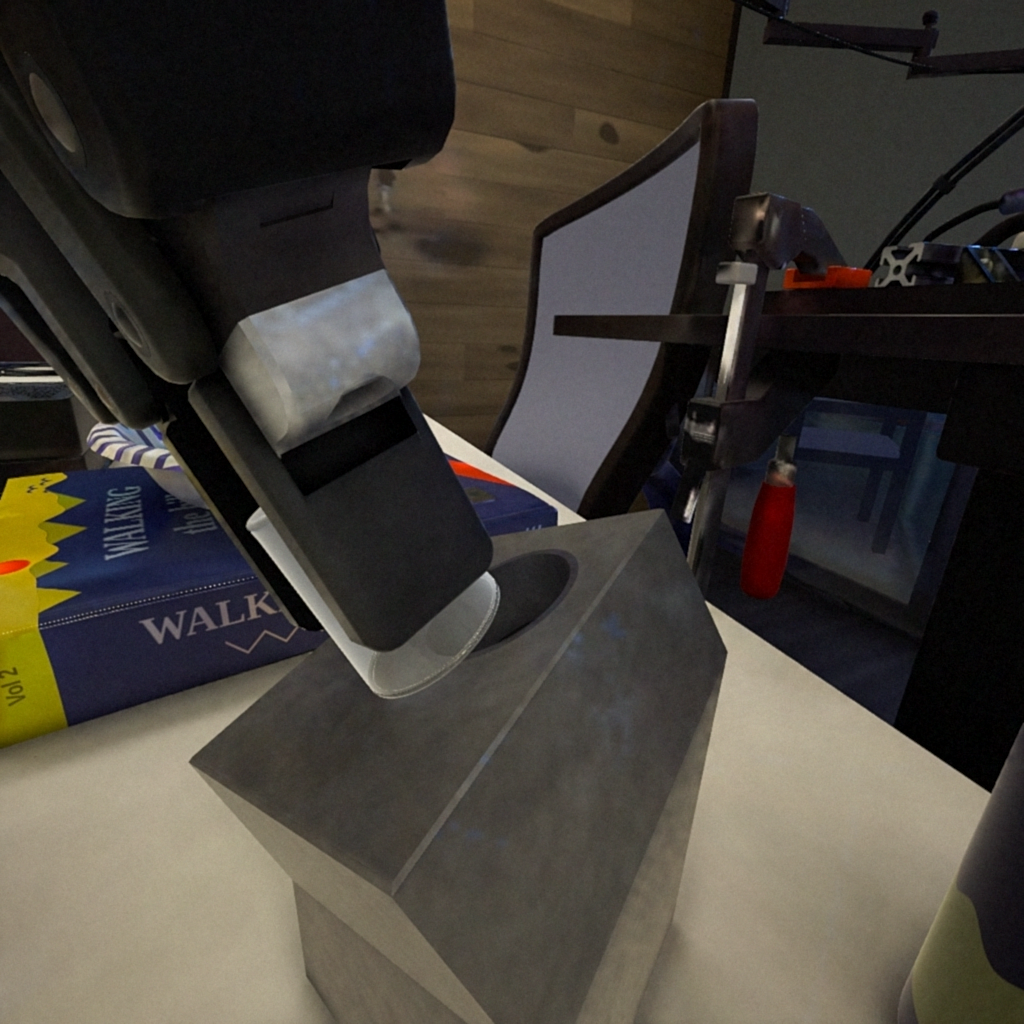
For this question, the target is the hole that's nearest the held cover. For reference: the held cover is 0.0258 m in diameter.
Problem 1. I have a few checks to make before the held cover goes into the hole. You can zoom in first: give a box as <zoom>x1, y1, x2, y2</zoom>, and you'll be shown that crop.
<zoom>180, 430, 640, 890</zoom>
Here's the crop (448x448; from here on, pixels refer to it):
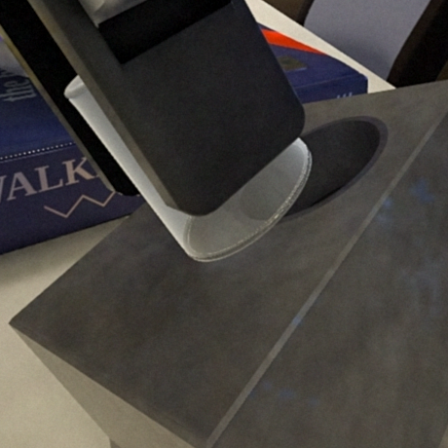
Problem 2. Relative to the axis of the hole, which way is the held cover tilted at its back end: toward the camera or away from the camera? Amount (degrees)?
Toward, 5°
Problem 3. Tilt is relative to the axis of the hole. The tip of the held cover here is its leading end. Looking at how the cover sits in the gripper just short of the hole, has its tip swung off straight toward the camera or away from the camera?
Its tip has swung 5° away from the camera.
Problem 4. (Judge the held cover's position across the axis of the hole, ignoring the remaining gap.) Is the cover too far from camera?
No
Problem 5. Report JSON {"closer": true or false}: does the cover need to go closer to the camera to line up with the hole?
{"closer": false}
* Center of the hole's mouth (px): (308, 165)
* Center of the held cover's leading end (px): (247, 196)
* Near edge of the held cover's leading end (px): (265, 233)
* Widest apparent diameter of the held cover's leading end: 160 px
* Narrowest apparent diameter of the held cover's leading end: 70 px
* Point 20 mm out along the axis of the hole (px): (253, 72)
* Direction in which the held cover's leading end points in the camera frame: [0.54, 0.75, 0.38]
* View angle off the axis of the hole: 66°
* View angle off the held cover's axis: 63°
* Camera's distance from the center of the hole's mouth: 9.6 cm
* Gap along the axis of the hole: 3 mm
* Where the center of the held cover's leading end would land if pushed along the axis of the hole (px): (257, 211)
